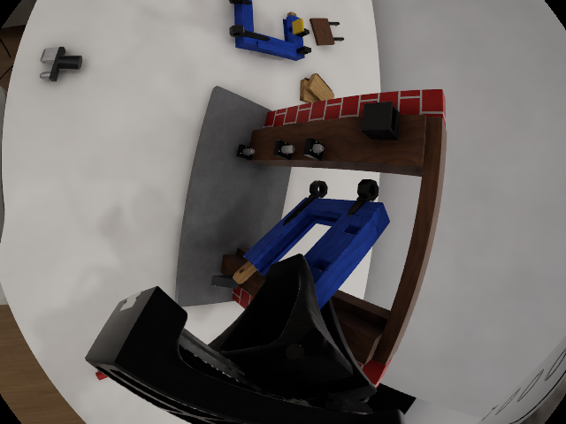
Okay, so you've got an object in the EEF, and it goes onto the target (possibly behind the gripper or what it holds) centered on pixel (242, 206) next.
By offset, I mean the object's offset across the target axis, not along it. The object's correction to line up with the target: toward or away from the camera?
Toward
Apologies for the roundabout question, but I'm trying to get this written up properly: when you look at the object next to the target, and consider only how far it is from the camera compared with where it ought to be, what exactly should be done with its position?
Move it closer to the camera
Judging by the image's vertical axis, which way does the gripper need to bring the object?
Up
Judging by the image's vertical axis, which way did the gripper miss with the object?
Down
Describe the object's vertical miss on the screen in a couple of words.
Too far down
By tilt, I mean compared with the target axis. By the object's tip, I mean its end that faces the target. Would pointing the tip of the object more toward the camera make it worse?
No
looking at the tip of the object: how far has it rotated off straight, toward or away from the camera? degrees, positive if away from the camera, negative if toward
+14°
